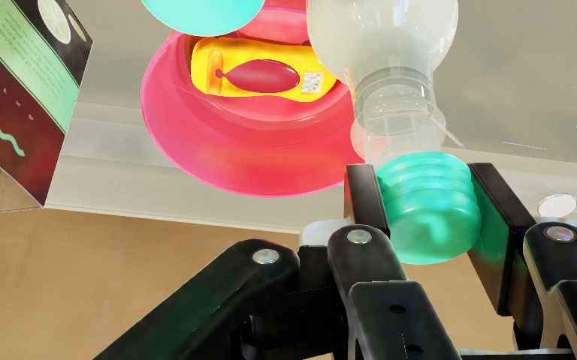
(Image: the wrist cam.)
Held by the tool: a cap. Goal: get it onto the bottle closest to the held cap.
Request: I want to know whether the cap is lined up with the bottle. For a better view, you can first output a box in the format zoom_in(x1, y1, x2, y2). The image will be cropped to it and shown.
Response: zoom_in(300, 110, 500, 310)
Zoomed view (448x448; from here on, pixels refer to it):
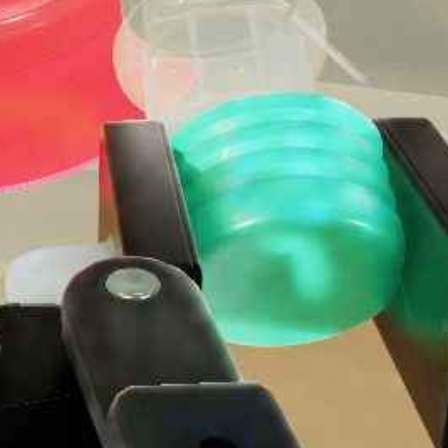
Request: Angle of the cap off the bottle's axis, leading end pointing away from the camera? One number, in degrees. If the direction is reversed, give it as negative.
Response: -2
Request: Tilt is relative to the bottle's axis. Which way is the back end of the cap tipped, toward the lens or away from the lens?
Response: Away from the lens
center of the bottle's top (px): (234, 149)
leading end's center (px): (267, 163)
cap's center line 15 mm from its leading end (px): (285, 273)
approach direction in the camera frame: [0.01, -0.75, 0.66]
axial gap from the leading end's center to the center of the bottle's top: 2.3 mm
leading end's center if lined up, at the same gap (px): (236, 165)
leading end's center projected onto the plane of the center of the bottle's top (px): (264, 147)
